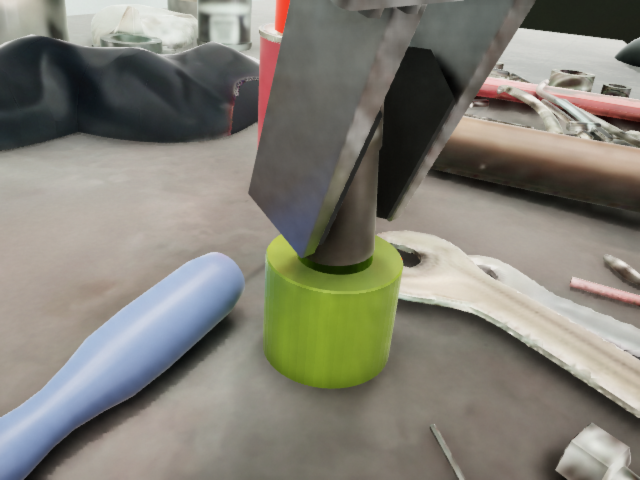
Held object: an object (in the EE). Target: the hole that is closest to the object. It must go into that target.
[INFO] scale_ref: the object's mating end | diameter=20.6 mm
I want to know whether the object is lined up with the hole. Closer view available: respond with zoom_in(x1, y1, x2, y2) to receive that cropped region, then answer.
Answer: zoom_in(280, 180, 410, 310)
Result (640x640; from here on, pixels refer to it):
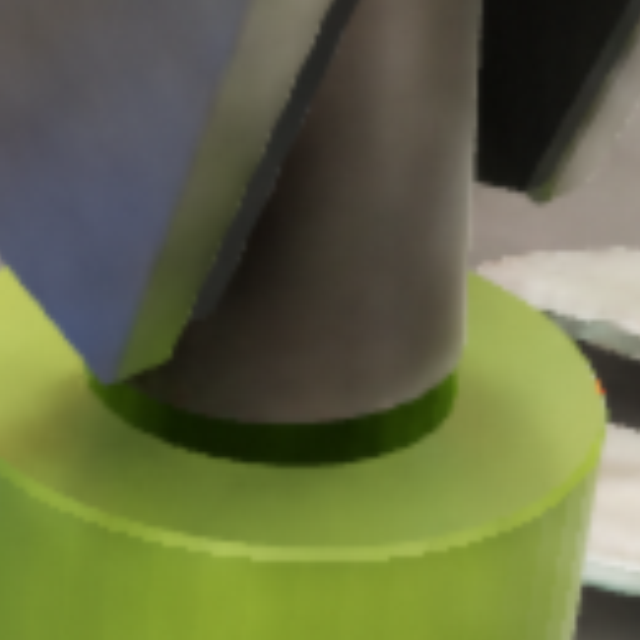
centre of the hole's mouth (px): [270, 367]
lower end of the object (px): [280, 334]
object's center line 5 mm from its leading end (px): [281, 253]
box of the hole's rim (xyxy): [82, 280, 458, 466]
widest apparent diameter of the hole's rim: 378 px
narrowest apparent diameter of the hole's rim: 183 px
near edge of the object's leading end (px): [271, 424]
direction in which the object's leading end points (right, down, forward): [0.00, 0.90, 0.44]
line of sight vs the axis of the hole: 61°
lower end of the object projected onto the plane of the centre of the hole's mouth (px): [274, 395]
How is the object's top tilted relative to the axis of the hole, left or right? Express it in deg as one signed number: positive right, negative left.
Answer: -4
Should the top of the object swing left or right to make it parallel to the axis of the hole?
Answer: right
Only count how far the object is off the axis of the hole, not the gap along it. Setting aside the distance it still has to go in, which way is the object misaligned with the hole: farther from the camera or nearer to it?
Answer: Nearer
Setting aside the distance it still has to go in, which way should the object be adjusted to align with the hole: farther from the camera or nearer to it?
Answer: Farther
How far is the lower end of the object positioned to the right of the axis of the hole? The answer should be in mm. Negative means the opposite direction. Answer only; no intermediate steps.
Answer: 0
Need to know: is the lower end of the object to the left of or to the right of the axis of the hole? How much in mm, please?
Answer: 0 mm
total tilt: 5°
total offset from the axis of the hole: 3 mm
